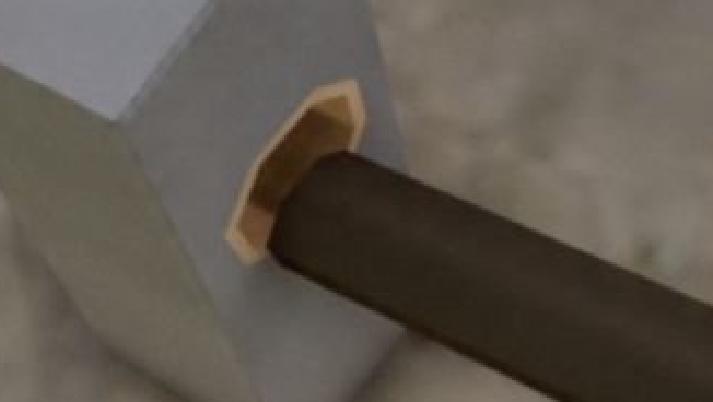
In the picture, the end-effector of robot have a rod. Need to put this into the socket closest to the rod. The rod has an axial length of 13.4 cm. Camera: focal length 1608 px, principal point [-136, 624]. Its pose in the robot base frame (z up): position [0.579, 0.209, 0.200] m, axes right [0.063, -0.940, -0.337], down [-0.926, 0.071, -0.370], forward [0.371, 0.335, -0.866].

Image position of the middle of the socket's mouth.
[297, 177]
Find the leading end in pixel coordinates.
[310, 210]
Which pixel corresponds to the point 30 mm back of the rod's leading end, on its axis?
[625, 355]
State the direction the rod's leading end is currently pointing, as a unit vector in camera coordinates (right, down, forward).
[-0.65, -0.51, 0.55]
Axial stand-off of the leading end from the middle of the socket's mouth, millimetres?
0 mm
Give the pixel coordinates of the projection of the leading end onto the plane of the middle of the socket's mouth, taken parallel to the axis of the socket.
[306, 208]
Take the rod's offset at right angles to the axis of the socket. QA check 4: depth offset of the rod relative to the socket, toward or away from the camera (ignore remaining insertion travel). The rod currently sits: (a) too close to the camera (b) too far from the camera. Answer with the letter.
b
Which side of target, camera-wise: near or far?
Far.
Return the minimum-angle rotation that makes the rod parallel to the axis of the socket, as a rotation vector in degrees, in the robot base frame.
[3, -3, 0]
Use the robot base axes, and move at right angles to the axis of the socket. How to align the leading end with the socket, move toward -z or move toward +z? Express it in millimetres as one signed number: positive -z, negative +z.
-5
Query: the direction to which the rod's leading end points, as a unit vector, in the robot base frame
[0.64, 0.76, -0.07]
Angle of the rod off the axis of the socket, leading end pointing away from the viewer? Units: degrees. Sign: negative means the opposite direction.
3
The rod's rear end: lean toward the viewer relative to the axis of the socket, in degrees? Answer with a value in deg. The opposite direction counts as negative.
3
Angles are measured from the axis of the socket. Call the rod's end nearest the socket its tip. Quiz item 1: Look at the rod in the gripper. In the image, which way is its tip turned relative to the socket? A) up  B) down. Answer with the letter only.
B
